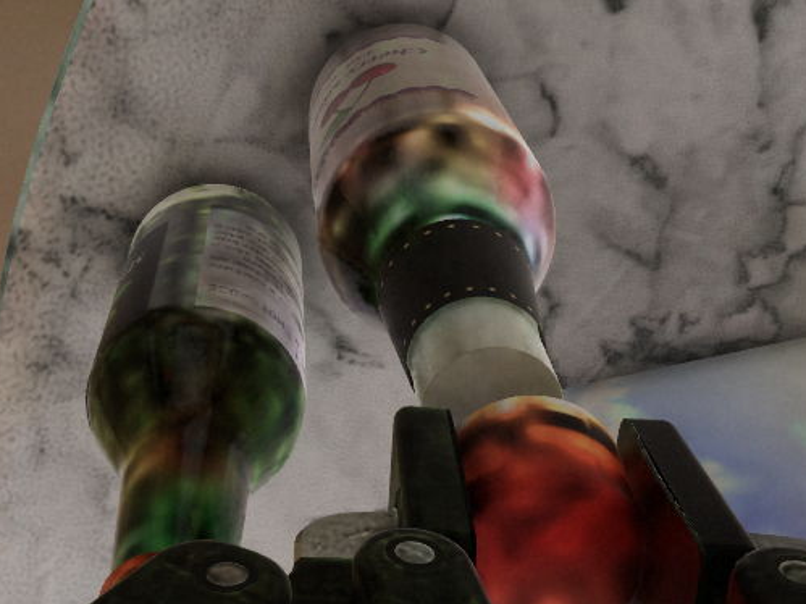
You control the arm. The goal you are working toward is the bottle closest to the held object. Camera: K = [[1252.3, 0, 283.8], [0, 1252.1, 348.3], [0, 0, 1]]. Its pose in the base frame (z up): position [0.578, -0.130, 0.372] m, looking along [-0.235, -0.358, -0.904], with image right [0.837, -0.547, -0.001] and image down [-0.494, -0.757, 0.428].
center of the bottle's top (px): (492, 411)

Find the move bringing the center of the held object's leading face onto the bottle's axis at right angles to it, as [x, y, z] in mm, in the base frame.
[-1.7, 0.3, 0.0]

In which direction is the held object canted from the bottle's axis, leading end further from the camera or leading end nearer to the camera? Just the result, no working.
further

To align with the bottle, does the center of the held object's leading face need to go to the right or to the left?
left

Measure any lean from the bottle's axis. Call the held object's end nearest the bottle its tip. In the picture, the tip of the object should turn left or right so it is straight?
left

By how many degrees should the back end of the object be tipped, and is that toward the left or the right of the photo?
2°, toward the right.
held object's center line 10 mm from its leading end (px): (537, 517)

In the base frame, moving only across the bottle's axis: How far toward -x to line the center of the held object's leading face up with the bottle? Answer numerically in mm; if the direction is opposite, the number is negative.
+1.7

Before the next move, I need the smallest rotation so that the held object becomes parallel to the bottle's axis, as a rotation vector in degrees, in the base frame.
[2, 2, 0]
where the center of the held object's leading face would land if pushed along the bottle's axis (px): (503, 407)
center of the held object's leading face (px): (526, 477)
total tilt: 2 deg
